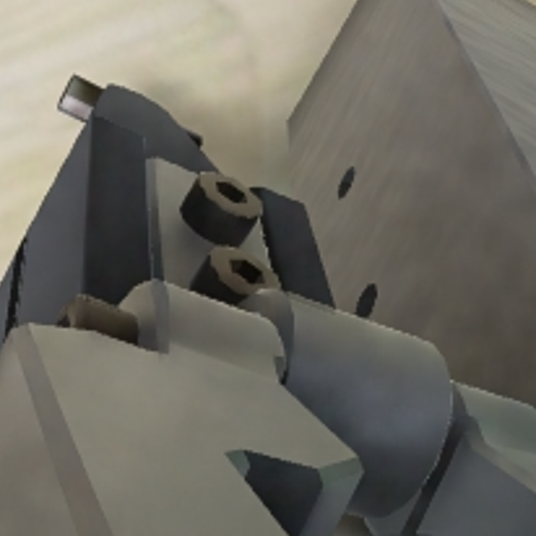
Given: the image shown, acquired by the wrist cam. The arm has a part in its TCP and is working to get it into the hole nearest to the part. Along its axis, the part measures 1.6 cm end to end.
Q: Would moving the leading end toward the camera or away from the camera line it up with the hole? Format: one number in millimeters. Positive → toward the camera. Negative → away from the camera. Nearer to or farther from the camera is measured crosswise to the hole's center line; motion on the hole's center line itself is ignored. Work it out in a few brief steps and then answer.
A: Leading end at (193, 154), hole at (365, 304)
Gap along the axis ≈ 25.3 mm
Pushed straight in, it lands at (383, 242)
Its miss has a component of 10.0 px away from the camera
Scale that way ≈ 2.84 px/mm
Offset = 10.0 / 2.84 = 3.5 mm
Answer: 3.5
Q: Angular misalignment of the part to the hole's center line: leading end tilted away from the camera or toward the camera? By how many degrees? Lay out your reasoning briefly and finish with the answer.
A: If it were straight, the part would be seen about 82° from end-on
It's seen about 78° from end-on
Its tail end leans 82 - 78 = 4° toward the camera, so its leading end points away from the camera
Answer: 4° away
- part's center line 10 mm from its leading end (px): (116, 116)
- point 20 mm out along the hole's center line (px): (211, 235)
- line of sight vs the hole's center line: 70°
